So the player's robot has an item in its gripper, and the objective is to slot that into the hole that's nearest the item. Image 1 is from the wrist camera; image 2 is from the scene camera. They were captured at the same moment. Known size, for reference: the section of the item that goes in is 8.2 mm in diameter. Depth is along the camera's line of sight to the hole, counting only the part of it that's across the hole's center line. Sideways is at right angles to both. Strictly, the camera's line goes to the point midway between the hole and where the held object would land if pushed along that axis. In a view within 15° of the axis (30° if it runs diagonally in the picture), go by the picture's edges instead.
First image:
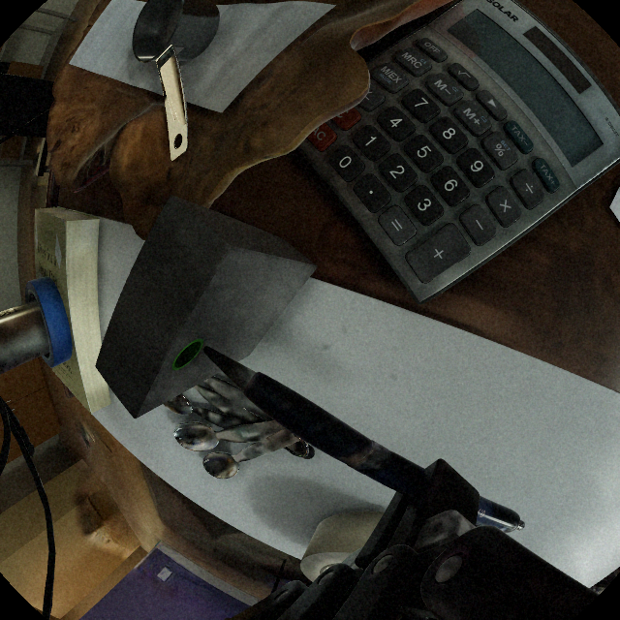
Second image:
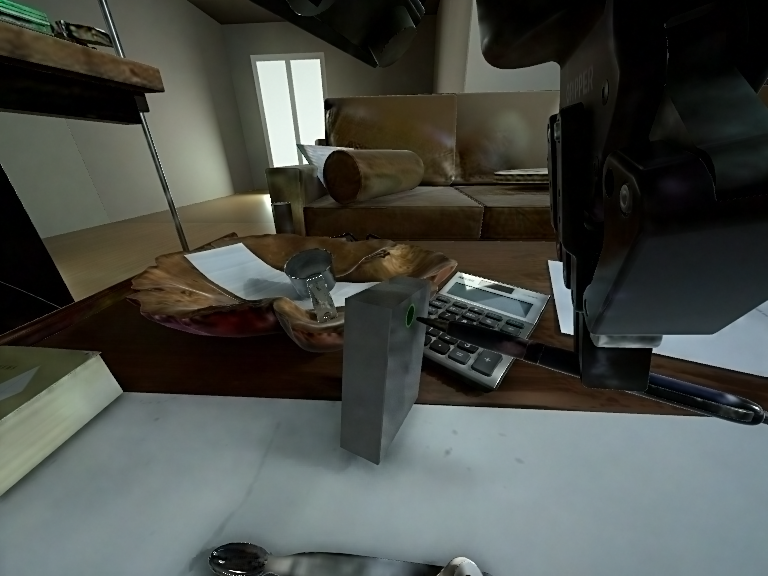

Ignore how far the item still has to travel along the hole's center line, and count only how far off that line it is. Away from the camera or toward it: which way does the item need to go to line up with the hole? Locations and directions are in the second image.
toward

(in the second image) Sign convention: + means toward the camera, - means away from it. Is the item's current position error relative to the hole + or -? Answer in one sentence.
The error is -.

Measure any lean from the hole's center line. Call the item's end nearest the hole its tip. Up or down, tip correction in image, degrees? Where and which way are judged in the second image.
Down 3°

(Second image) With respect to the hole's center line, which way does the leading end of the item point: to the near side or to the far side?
near side

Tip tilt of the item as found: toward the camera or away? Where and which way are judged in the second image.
As found, the tip is tilted 7° toward the camera.
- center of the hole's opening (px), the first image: (188, 354)
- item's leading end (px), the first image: (204, 347)
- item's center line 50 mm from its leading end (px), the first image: (348, 446)
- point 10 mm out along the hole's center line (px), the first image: (211, 379)
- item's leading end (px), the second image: (416, 318)
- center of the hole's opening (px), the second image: (410, 315)
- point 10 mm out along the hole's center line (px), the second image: (429, 319)
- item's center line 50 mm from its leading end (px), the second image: (517, 347)
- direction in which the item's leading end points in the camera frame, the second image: [-0.92, -0.25, 0.29]
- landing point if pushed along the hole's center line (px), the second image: (412, 317)
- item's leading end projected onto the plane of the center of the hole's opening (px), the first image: (199, 342)

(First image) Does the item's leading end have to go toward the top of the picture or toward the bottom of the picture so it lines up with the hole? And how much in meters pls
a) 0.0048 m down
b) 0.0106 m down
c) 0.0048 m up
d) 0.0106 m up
a

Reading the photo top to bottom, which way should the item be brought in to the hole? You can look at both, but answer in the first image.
Toward the bottom

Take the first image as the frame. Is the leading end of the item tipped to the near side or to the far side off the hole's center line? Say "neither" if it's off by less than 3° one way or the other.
neither

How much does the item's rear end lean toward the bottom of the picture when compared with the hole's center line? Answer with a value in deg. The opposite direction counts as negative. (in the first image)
-7

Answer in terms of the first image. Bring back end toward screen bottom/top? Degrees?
Toward screen bottom, 7°
